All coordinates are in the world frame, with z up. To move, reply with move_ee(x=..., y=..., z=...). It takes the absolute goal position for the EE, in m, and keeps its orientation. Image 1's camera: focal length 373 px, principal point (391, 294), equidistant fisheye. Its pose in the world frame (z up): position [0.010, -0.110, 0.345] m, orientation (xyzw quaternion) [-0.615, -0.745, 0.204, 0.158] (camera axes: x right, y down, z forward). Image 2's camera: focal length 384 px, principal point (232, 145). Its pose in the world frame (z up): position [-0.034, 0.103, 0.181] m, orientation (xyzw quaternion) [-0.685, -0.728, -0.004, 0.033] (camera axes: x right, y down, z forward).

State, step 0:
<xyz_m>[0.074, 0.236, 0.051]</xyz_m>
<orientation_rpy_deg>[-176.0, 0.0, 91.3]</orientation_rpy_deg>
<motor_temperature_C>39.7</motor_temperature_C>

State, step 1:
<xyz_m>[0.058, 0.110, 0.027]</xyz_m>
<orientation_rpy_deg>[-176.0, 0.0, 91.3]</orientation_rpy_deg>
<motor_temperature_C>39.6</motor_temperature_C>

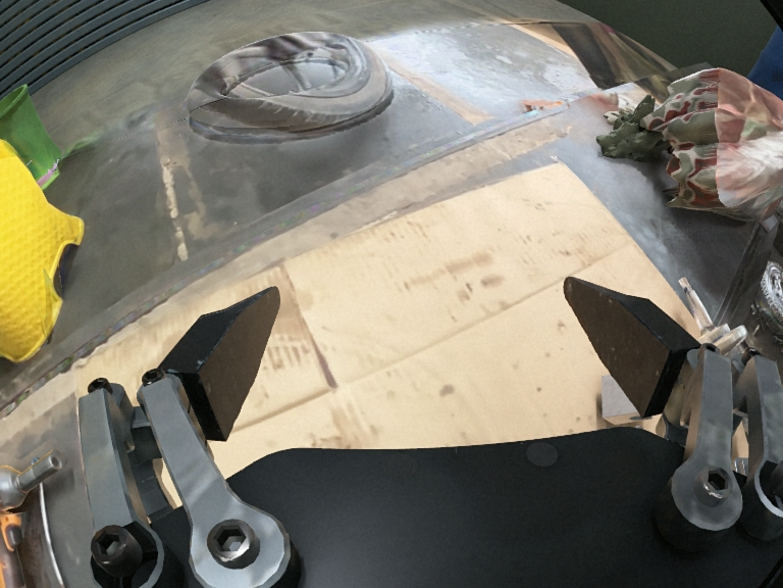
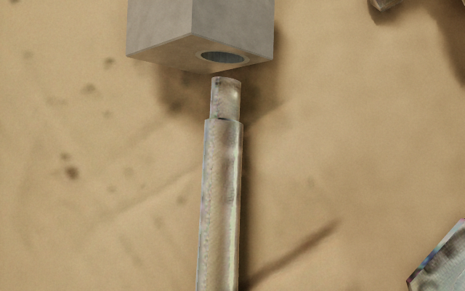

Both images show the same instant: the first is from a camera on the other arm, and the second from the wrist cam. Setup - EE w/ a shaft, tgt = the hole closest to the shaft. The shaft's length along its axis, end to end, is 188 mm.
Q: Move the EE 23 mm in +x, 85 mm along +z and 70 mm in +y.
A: move_ee(x=0.081, y=0.180, z=0.112)
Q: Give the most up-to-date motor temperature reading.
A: 39.6 C
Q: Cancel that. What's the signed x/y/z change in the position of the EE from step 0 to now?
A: [-0.016, -0.126, -0.024]
